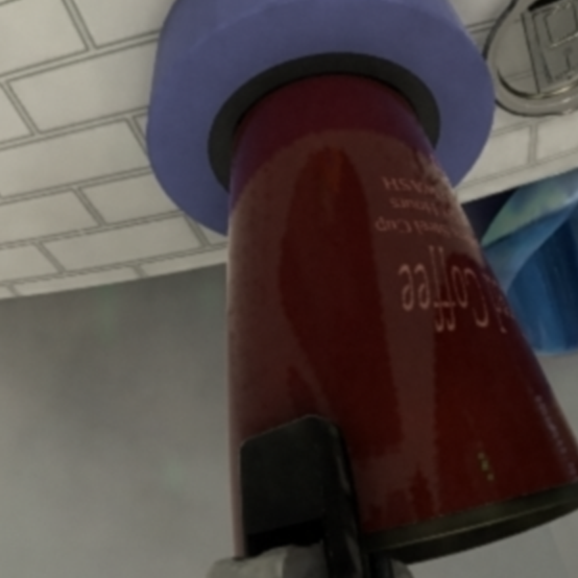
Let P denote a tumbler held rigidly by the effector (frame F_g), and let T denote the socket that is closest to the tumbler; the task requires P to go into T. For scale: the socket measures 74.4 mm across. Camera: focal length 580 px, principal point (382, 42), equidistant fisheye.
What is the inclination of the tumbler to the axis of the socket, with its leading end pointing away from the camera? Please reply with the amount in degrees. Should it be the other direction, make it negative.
1
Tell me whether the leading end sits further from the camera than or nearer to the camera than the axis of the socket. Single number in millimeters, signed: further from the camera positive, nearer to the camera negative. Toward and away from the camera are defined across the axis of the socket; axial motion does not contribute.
-6.1
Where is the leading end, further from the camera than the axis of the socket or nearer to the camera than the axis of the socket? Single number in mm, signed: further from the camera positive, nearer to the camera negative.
-6.1
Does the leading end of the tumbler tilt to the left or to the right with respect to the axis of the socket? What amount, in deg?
right, 1 deg
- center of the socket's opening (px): (326, 147)
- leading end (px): (326, 147)
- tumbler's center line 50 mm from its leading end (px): (350, 259)
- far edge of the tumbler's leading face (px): (339, 205)
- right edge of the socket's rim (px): (420, 127)
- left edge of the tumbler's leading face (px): (235, 165)
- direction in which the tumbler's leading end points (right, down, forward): [-0.21, -0.56, 0.80]
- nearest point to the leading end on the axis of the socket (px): (329, 158)
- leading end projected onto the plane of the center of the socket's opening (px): (324, 137)
